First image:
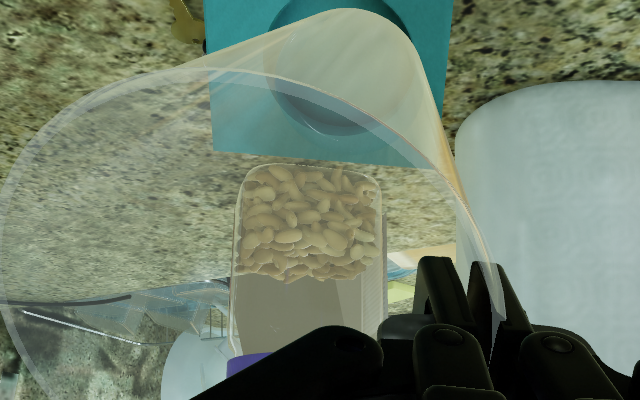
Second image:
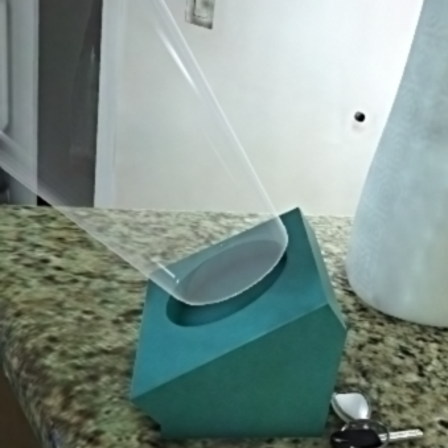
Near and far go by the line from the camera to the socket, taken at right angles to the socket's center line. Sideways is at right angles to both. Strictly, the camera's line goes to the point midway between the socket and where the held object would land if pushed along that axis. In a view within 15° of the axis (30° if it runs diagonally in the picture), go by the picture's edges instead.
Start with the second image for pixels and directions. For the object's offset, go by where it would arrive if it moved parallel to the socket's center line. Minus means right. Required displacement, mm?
8.0 mm
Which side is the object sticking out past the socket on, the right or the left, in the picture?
right
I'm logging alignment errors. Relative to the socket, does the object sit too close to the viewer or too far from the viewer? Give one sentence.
It sits too far from the viewer.
